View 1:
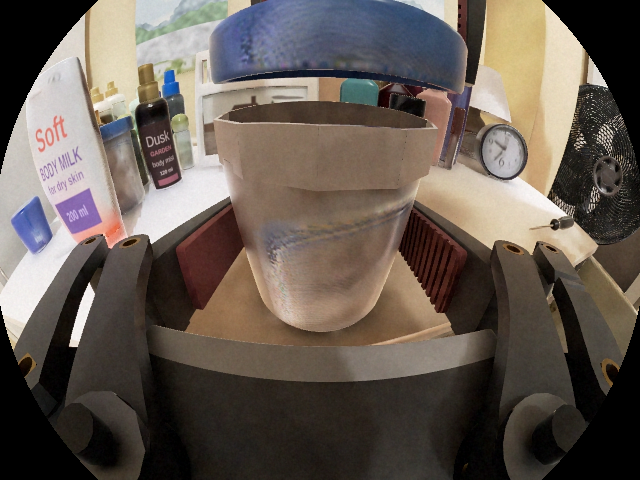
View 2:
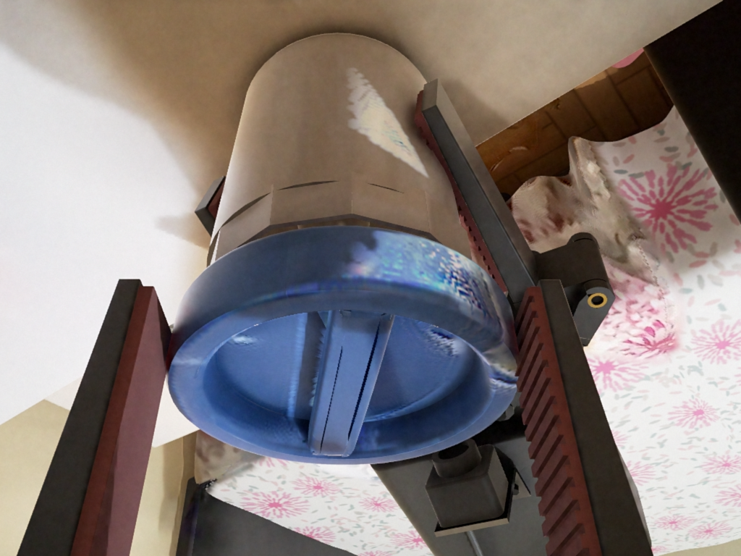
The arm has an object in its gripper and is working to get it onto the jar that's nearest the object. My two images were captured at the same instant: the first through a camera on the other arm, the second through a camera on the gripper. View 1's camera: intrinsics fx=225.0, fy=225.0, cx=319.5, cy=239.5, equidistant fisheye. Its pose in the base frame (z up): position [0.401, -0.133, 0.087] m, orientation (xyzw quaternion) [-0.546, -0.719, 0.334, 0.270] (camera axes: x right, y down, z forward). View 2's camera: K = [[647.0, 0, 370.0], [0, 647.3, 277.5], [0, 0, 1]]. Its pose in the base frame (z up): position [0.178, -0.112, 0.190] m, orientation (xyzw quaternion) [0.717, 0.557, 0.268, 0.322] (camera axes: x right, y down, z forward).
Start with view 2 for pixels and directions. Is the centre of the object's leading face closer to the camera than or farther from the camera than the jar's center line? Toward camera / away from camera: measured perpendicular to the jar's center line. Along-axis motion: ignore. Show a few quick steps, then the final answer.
View 2: leading end at [346, 337], jar at [341, 313]
View 1: leading end at [337, 76], jar at [326, 107]
Let g be the gap along the axis, d the offset away from view 2's camera, and s the offset to the right in view 2
s ≈ 1.2 mm
In view 2 it looks 6.4 mm out along the axis: 0.8 g + 0.61 d = 6.4
In view 1 it looks 12.5 mm out along the axis: 1.0 g - 0.08 d - 0.05 s = 12.5
Solving: g = 12.1 mm, d = -5.4 mm
Answer: Closer
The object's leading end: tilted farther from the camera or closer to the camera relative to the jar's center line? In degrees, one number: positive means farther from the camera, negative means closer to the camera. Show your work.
If it were straight, the object would be seen about 55° from end-on
It's seen about 56° from end-on
Its tail end leans 56 - 55 = 1° farther from the camera, so its leading end points closer to the camera
Answer: -1
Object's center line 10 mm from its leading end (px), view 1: [338, 51]
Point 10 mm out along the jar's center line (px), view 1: [327, 81]
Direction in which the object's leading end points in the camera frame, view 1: [-0.01, 0.76, 0.65]
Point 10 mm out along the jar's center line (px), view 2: [341, 342]
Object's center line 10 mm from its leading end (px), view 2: [346, 370]
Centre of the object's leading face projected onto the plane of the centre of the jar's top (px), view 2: [346, 301]
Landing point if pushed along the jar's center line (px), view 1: [336, 107]
